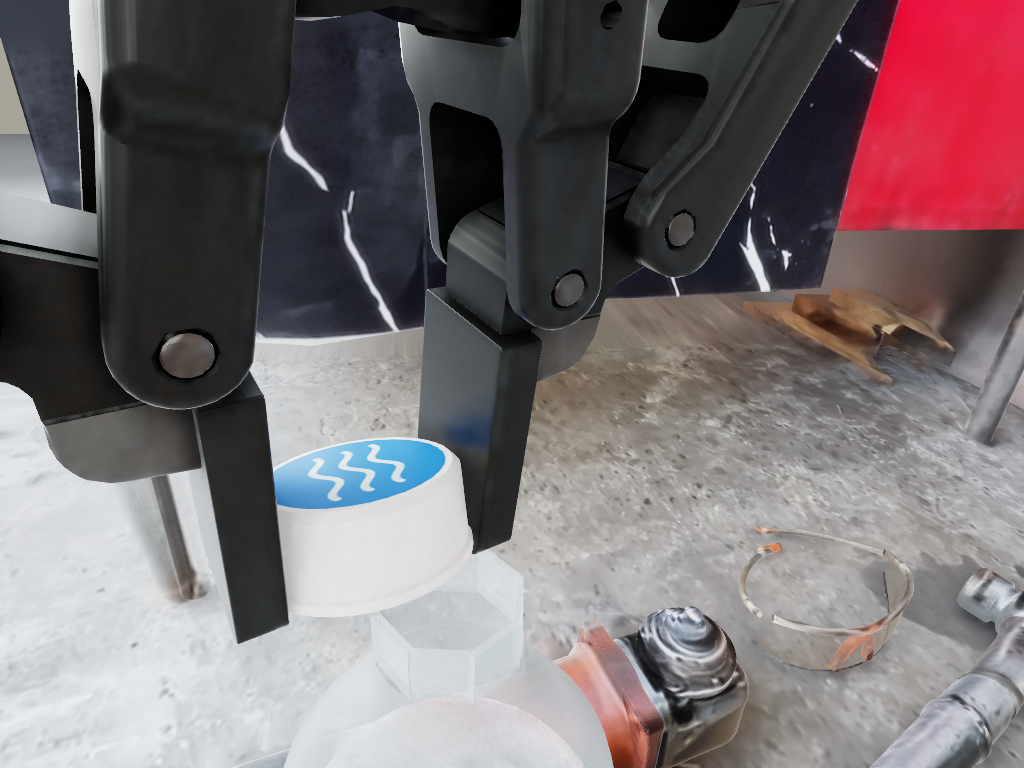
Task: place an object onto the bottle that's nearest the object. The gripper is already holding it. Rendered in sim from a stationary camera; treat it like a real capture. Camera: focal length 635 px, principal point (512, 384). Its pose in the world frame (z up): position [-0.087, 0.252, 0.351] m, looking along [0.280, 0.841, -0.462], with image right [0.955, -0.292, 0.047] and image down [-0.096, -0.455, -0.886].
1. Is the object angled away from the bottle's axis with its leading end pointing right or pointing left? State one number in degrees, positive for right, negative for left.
5

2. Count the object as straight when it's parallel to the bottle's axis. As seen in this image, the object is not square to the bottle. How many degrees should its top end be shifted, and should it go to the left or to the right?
5 degrees, to the right

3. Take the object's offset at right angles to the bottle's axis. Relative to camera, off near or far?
Near

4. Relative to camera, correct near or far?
Far

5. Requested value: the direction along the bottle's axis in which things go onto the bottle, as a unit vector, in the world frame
[0.00, 0.00, -1.00]

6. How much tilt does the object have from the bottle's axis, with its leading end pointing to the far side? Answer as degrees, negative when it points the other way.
-15

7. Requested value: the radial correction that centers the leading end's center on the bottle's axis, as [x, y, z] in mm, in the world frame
[12.3, -0.3, 0.0]

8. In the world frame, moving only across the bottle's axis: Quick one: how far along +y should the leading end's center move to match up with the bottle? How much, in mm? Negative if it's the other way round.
0

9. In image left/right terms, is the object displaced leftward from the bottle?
Yes

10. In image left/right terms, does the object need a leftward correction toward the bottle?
No

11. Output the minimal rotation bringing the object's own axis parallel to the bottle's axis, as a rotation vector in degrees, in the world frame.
[15, 3, 0]
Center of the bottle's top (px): (449, 595)
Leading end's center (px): (370, 554)
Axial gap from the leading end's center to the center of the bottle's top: 11 mm
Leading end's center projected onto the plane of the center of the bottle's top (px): (374, 608)
